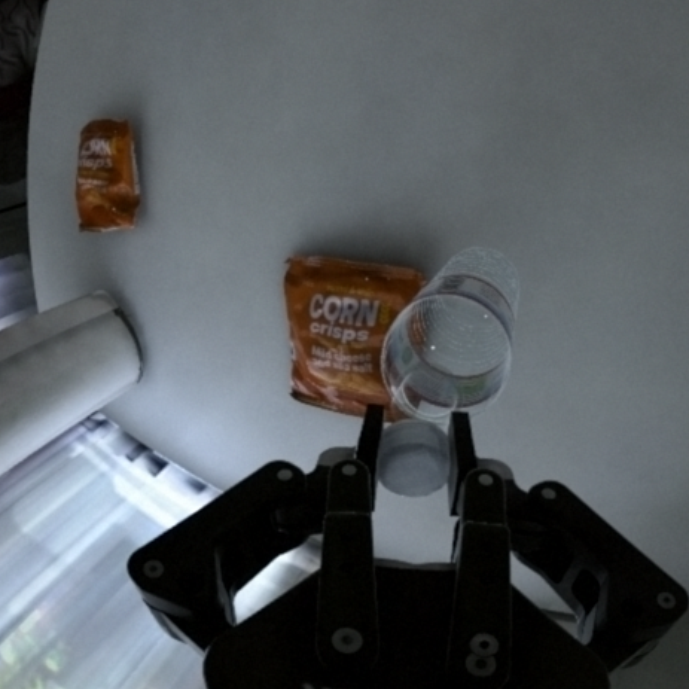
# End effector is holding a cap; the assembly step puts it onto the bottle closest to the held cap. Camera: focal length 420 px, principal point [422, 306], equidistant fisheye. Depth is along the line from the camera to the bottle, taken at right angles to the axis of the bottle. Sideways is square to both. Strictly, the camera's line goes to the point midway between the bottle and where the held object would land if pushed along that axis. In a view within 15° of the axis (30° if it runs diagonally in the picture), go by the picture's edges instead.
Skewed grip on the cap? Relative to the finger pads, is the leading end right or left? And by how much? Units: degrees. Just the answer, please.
Left, 1 degree
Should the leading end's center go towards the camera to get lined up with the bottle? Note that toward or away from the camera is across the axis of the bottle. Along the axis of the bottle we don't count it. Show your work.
Leading end at [413, 448], bottle at [428, 395]
Gap along the axis ≈ 23.4 mm
Pushed straight on, it lands at [427, 416]
Its miss has a component of 19.5 px away from the camera
Scale that way ≈ 1.91 px/mm
Offset = 19.5 / 1.91 = 10.2 mm
Final answer: Yes
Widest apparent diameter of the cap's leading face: 73 px
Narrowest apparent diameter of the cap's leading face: 56 px
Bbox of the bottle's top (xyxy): [395, 363, 463, 424]
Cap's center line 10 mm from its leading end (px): [413, 464]
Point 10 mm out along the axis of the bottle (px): [422, 407]
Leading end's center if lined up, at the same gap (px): [413, 426]
